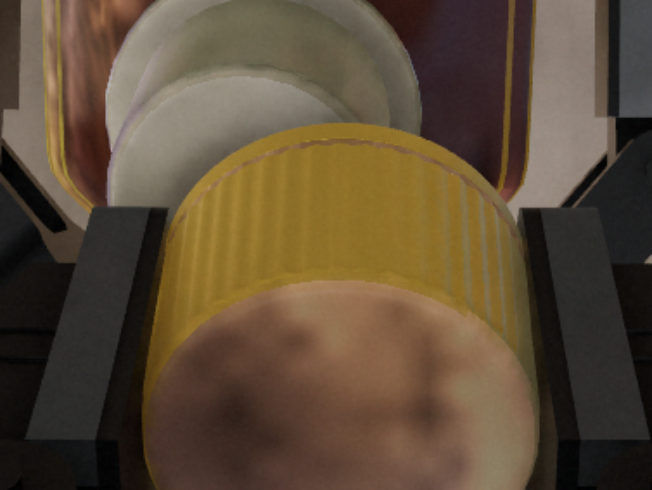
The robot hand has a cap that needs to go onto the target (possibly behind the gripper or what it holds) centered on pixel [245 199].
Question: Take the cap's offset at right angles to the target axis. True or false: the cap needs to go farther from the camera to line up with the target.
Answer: False

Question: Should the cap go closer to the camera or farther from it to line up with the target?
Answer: Closer

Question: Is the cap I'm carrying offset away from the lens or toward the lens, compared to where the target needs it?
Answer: It's offset away from the lens.

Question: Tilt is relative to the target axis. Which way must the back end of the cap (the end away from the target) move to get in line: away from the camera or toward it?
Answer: Toward it

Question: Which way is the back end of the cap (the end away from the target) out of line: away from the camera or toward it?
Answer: Away from the camera

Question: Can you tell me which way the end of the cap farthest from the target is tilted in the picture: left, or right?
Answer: Right

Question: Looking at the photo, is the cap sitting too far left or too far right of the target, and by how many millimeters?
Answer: Too far right, 9.9 mm

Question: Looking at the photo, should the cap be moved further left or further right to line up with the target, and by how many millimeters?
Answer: Further left, 9.9 mm

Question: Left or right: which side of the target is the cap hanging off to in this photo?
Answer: right
